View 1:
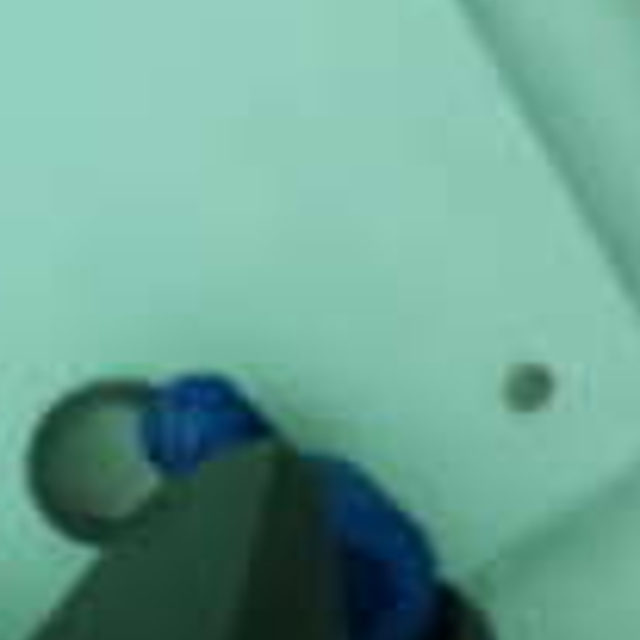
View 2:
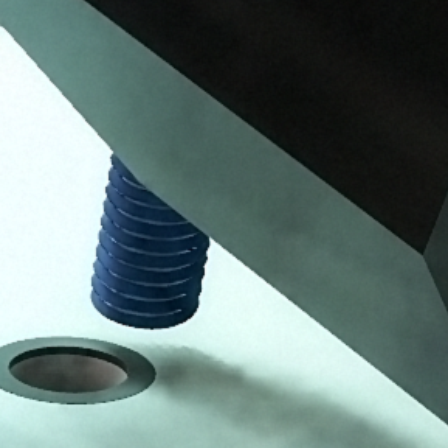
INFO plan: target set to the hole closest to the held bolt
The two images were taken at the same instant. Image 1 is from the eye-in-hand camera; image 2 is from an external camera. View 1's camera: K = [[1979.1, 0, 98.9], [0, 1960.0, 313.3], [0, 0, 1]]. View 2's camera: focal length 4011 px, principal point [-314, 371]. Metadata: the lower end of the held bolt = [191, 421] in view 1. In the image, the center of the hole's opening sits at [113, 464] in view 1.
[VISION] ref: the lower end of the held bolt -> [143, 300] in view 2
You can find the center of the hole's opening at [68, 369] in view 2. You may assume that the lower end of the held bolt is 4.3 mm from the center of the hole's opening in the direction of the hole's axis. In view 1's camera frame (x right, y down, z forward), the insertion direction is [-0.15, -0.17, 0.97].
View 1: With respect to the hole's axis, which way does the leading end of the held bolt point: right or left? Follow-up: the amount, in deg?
Left, 6 degrees

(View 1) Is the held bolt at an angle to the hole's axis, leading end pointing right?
No

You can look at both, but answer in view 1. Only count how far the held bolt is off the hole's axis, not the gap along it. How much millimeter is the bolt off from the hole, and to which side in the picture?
4.9 mm to the right

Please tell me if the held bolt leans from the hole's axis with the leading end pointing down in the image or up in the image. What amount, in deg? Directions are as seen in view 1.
Up, 9 degrees

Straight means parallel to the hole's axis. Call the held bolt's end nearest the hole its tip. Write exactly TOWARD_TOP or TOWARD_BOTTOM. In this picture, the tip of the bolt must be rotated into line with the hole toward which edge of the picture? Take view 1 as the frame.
TOWARD_BOTTOM

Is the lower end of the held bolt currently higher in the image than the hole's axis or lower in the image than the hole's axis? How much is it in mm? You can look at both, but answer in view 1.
Higher, 4.0 mm
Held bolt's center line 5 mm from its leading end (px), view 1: [213, 448]
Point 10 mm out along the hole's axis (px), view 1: [137, 499]
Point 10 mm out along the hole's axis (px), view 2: [74, 241]
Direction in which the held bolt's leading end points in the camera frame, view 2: [-0.08, 0.83, 0.55]
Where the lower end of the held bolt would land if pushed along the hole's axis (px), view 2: [140, 354]
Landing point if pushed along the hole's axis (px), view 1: [180, 408]

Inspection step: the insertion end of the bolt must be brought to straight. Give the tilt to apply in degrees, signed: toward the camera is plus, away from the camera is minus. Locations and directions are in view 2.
10°

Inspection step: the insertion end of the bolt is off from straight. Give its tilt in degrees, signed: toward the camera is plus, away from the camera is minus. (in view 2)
-10°
